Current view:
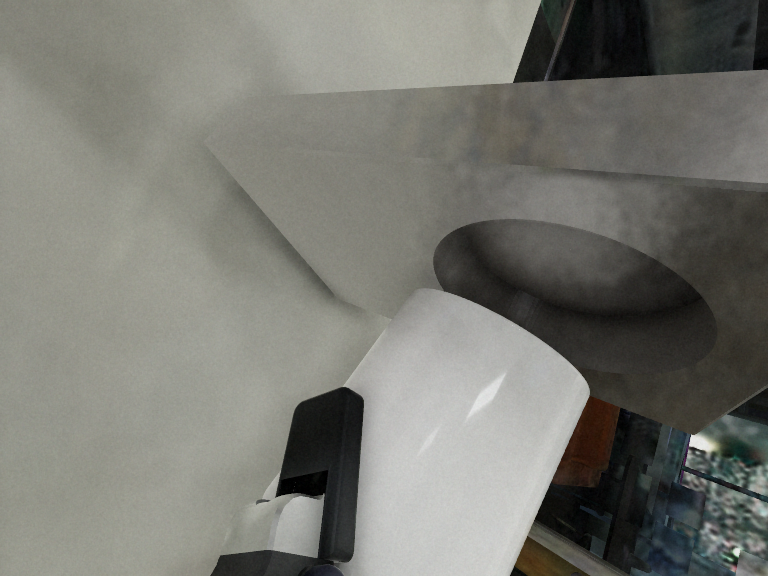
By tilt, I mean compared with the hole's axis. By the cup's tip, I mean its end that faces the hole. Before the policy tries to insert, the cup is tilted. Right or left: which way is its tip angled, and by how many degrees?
Right, 6 degrees
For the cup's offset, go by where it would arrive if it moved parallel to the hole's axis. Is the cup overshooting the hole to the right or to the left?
left
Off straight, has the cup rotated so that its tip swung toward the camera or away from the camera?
Toward the camera
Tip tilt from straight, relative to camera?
6° toward the camera.
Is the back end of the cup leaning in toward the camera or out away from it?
away
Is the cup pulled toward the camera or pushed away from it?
pushed
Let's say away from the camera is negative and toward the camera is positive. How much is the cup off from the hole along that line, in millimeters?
-26 mm
